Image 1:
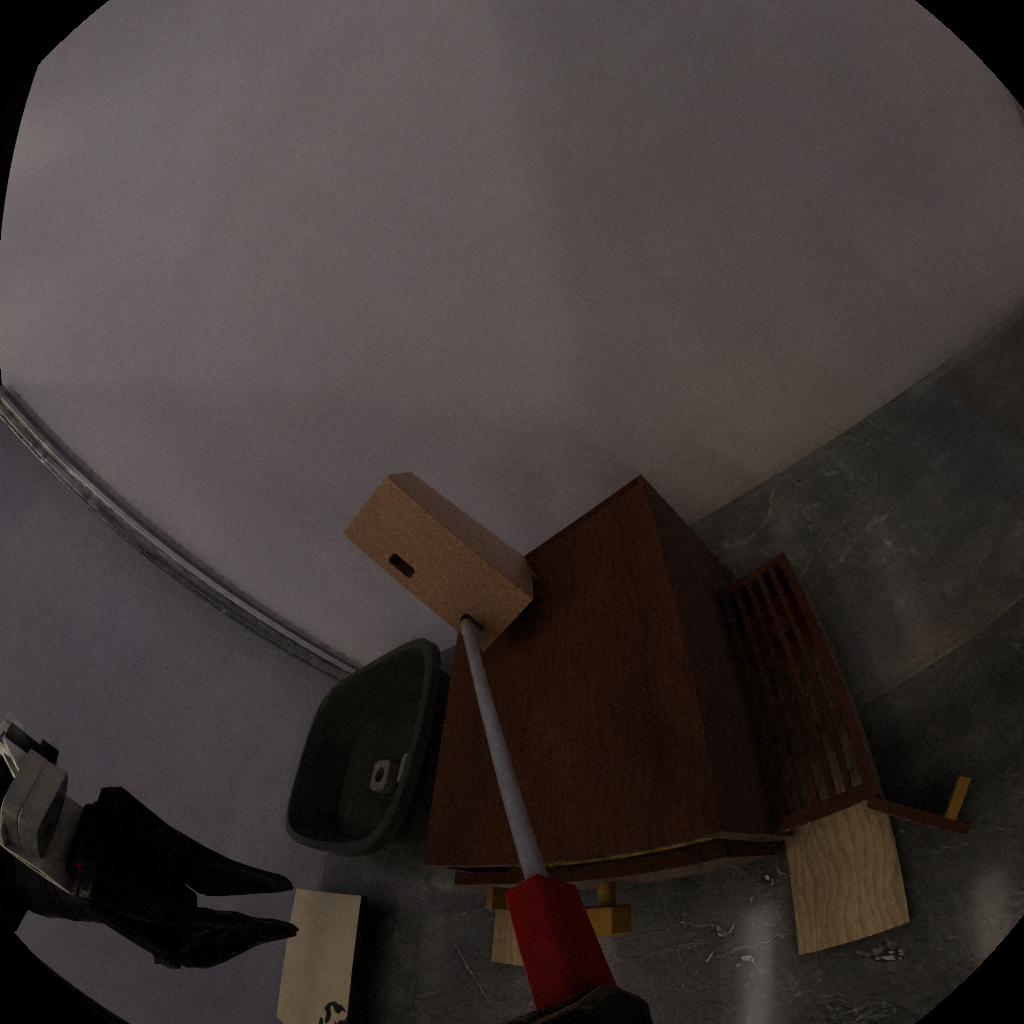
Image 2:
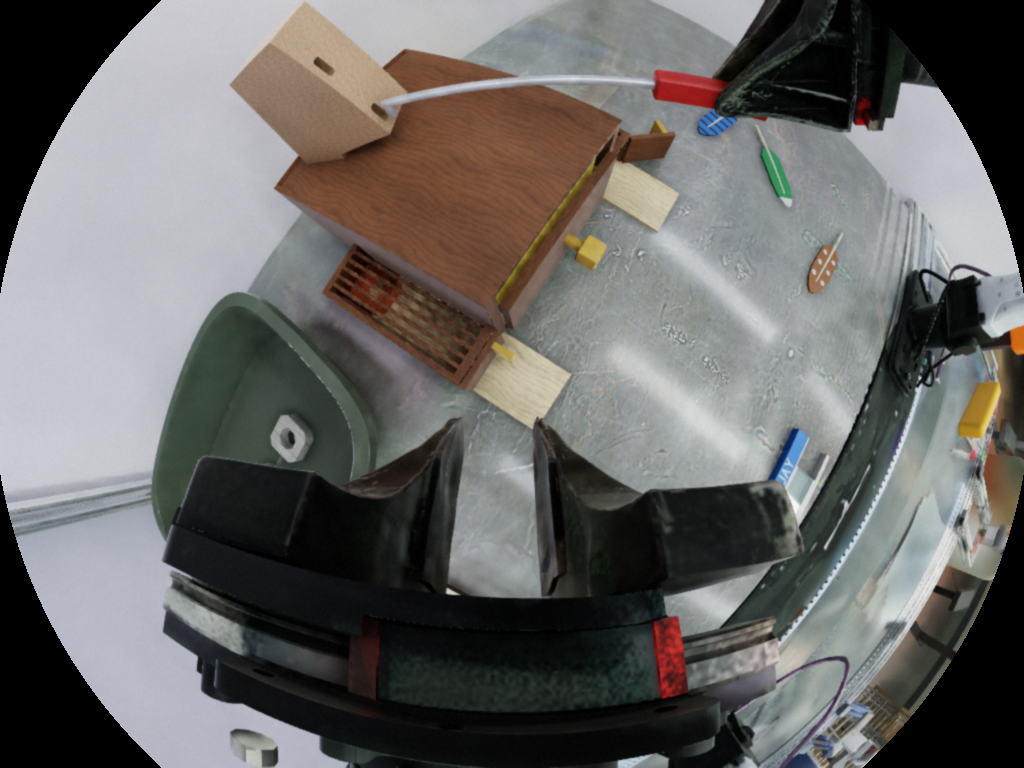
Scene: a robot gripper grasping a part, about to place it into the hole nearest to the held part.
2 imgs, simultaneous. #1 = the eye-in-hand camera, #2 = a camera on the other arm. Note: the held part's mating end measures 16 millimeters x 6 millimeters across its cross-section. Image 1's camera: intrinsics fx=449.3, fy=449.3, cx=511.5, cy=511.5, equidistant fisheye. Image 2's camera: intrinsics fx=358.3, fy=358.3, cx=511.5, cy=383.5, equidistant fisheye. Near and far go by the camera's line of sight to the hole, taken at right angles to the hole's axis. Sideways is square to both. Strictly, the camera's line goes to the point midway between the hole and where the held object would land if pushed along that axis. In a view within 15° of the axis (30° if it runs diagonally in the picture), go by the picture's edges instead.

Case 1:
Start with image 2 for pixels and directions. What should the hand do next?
Tilt the part's back end 8° up in the image and 11° towards the camera, pivoting on its leading end. Turn it 5° counterclockwise, as seen from its back end. Then slide it straight in.

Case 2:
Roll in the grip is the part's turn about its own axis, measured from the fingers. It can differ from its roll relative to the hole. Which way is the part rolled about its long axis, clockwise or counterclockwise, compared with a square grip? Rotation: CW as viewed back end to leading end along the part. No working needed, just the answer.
Clockwise

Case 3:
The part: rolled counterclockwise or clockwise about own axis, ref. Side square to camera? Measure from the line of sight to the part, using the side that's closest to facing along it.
Counterclockwise
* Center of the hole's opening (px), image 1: (473, 625)
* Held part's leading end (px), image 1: (472, 628)
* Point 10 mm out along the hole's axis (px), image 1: (471, 631)
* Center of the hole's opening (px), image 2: (379, 112)
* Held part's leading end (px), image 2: (385, 109)
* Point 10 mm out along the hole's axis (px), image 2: (390, 107)
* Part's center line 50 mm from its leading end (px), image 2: (456, 95)
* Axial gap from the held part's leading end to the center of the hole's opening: 5.4 mm
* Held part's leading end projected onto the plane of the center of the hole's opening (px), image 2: (379, 112)
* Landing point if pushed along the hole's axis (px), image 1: (473, 624)
